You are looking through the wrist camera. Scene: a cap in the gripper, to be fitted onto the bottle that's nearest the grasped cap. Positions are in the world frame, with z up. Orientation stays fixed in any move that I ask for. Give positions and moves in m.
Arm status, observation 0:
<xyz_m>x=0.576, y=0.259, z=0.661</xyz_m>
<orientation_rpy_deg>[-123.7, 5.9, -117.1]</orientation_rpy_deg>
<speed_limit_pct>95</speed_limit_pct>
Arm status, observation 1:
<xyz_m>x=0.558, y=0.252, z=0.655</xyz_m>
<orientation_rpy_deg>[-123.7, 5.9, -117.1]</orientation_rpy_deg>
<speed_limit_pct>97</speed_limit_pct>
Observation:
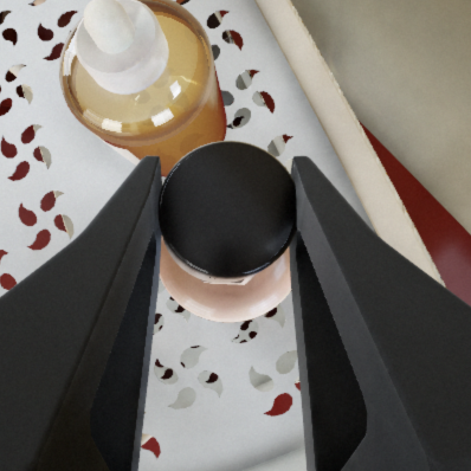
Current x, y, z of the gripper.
x=0.558, y=0.252, z=0.655

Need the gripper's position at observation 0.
x=0.576, y=0.259, z=0.661

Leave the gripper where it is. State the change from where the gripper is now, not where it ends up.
x=0.000, y=0.000, z=0.000
